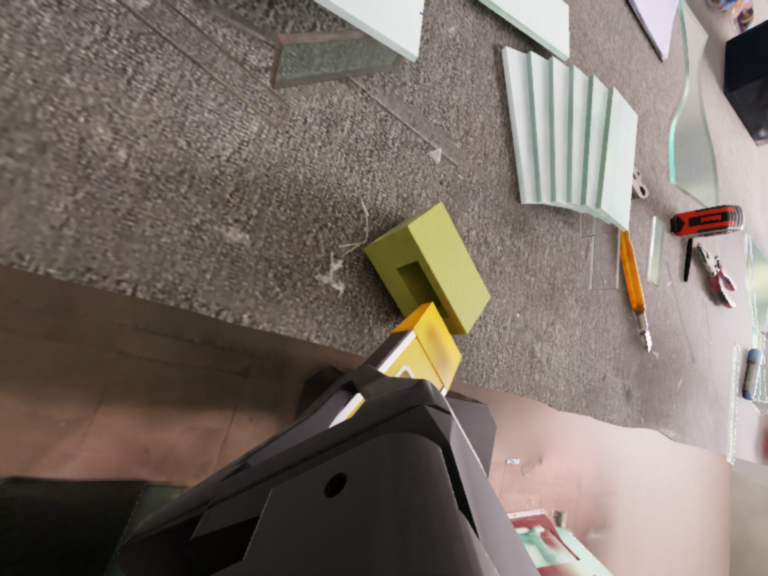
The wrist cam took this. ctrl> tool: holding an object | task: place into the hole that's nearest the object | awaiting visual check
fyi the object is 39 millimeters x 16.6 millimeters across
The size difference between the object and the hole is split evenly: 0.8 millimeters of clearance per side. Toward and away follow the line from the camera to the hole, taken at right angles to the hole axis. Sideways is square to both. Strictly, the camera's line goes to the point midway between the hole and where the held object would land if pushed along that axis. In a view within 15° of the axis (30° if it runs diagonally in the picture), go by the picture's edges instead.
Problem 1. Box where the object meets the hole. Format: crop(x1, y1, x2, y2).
crop(340, 230, 540, 430)
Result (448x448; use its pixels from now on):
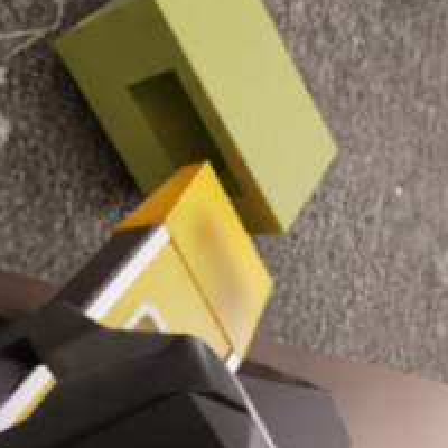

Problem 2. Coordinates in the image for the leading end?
(229, 224)

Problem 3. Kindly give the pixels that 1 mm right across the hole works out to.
3.6

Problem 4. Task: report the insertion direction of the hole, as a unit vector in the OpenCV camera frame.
[0.57, -0.51, 0.64]

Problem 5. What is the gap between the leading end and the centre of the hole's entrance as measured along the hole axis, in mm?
9.2

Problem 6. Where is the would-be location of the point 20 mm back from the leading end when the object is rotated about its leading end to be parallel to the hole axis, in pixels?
(193, 273)

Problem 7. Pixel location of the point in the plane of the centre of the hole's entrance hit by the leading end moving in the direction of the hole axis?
(244, 204)

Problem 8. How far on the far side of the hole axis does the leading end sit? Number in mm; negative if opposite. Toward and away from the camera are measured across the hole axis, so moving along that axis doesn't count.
5.0

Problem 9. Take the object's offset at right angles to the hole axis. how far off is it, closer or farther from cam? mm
farther, 5.0 mm

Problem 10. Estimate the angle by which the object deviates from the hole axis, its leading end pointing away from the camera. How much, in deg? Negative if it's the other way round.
4

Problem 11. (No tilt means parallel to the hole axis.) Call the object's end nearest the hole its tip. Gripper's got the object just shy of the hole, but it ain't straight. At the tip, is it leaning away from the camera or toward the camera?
Away

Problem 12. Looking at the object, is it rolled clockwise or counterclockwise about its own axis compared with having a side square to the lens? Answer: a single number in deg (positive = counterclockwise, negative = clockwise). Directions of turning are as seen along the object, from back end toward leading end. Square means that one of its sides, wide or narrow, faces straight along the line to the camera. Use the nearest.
-34

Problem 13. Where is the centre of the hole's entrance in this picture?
(184, 140)
